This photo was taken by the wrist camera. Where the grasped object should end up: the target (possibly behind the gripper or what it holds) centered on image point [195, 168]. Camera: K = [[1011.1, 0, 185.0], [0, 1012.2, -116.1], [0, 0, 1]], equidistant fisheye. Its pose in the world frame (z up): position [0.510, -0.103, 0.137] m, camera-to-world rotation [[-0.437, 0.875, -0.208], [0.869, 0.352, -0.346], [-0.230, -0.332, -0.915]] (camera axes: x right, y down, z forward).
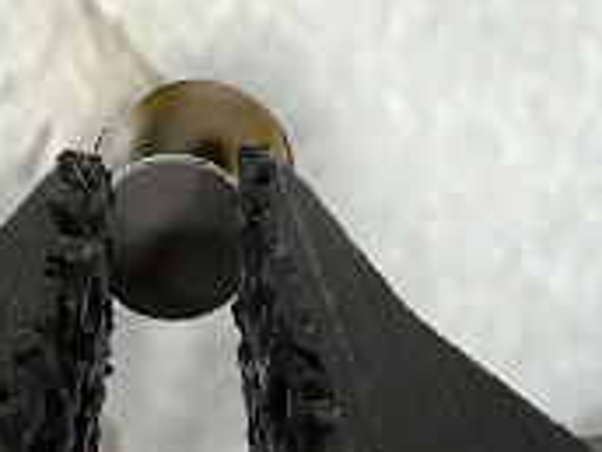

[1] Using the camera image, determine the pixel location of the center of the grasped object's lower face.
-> (173, 233)
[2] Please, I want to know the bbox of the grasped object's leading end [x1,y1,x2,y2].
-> [92, 154, 255, 308]
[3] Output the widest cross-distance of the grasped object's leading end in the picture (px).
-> 163
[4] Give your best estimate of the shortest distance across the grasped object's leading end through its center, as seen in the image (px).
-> 154
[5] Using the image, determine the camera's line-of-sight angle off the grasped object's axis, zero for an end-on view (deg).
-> 14.5
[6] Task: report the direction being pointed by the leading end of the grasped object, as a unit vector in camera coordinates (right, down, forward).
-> [0.00, 0.09, 1.00]
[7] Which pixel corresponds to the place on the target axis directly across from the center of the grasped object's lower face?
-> (143, 152)
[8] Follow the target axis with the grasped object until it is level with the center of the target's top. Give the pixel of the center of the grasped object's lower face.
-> (221, 233)
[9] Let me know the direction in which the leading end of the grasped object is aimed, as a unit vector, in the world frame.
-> [-0.13, -0.31, -0.94]
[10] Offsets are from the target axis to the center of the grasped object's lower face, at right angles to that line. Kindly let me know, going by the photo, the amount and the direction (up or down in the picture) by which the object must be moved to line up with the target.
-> Up, 8.5 mm
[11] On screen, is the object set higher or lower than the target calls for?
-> lower
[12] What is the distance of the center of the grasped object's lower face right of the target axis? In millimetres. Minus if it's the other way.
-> 3.3
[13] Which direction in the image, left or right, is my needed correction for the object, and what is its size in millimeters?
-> Left, 3.3 mm
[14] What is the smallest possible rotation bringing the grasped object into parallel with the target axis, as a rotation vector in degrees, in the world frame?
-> [18, -7, 0]
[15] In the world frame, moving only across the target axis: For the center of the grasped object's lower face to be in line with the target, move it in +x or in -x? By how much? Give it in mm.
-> 6.1 mm -x
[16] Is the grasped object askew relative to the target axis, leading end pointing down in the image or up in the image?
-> Up
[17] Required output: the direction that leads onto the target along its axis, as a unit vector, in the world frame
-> [0.00, 0.00, -1.00]
